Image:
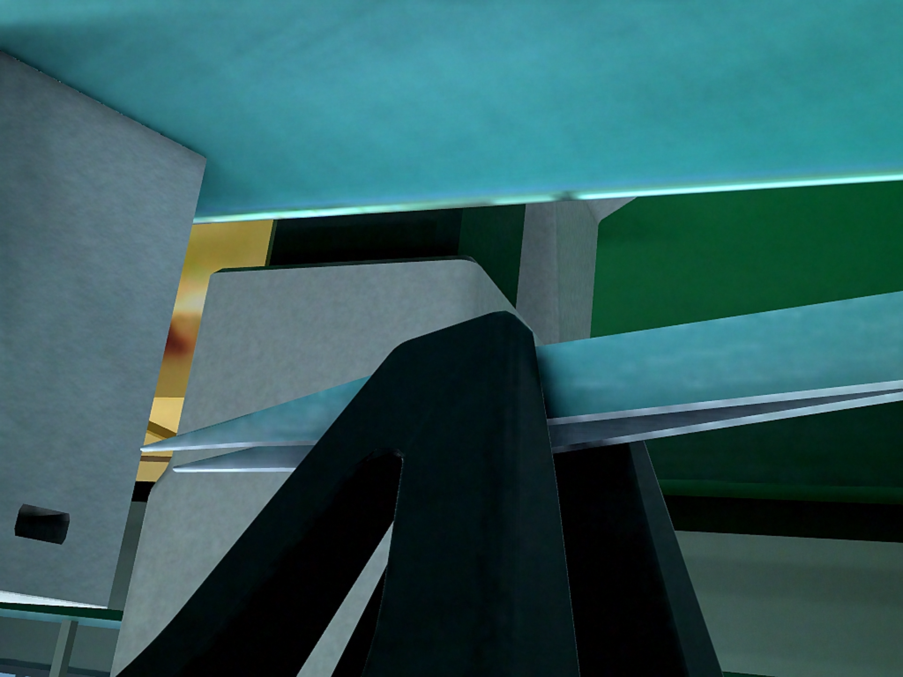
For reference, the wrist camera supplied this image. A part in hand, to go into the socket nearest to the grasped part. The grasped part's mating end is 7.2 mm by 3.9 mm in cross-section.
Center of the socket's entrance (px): (42, 524)
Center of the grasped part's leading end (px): (159, 459)
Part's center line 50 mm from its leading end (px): (441, 415)
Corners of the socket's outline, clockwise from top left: (20, 503), (71, 514), (64, 545), (12, 535)
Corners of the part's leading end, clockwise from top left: (141, 444), (179, 467), (176, 473), (138, 450)
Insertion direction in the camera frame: [-0.73, 0.15, 0.67]
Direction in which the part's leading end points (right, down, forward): [-0.72, 0.16, 0.67]
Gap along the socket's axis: 34.1 mm
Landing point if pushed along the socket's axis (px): (38, 474)
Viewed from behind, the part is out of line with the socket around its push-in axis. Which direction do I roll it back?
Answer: Counterclockwise
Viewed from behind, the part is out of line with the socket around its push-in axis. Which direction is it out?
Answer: Clockwise
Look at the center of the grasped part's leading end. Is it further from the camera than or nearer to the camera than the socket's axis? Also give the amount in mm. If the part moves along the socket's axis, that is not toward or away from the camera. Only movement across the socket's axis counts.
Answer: Nearer, 0.4 mm
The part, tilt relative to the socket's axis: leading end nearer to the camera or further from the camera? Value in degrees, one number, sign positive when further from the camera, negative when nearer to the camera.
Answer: 0
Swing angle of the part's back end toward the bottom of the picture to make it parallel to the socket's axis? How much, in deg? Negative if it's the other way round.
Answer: 1
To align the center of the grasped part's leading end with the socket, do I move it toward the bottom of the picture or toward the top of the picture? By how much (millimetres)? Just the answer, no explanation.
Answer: Down, 7.4 mm
